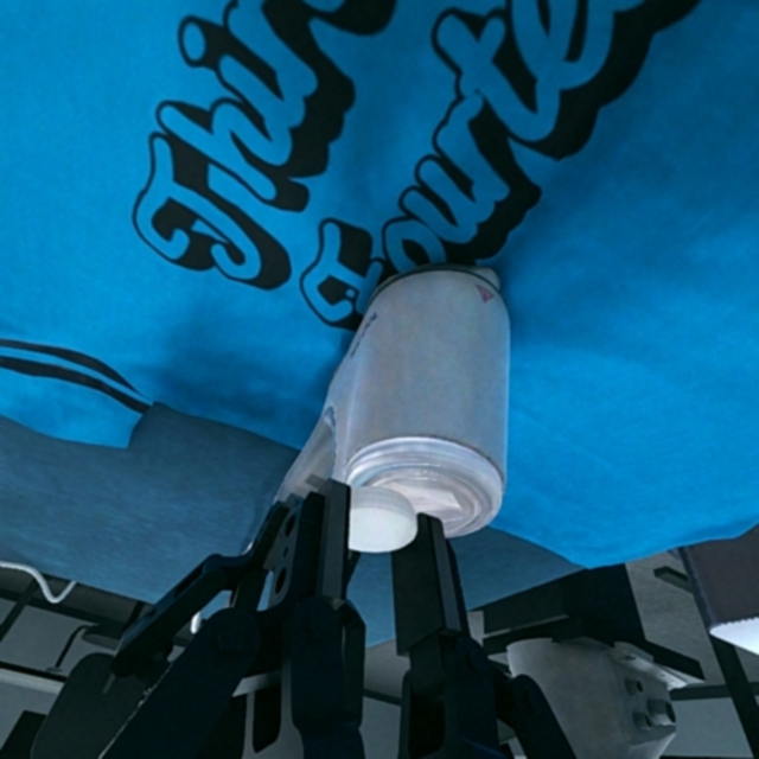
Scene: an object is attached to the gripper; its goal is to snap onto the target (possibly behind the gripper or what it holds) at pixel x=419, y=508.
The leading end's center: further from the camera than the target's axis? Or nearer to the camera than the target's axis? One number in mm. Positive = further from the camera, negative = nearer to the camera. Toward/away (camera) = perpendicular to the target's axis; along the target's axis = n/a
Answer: -2.5

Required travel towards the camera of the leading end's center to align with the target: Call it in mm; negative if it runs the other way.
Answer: -2.5

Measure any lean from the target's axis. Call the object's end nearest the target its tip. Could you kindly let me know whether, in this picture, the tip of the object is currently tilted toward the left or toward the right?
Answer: The tip is tilted toward the left.

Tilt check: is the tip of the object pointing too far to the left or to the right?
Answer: left

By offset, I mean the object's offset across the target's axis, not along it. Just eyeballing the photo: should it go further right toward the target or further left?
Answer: It should go further right.

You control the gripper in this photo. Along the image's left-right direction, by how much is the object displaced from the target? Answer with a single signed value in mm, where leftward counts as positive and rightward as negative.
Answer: +16.2 mm

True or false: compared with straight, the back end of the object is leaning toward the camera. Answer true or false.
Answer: true

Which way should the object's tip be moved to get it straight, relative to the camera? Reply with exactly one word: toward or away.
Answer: toward

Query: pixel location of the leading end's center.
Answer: (372, 508)

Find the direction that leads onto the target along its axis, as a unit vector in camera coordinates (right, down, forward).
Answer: [0.14, -0.69, 0.71]

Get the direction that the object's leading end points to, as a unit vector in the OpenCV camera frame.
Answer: [0.03, -0.67, 0.74]

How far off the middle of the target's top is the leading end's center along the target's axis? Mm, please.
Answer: 3.7 mm

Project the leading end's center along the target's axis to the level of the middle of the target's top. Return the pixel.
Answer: (373, 498)

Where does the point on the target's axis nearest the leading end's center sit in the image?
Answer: (419, 518)
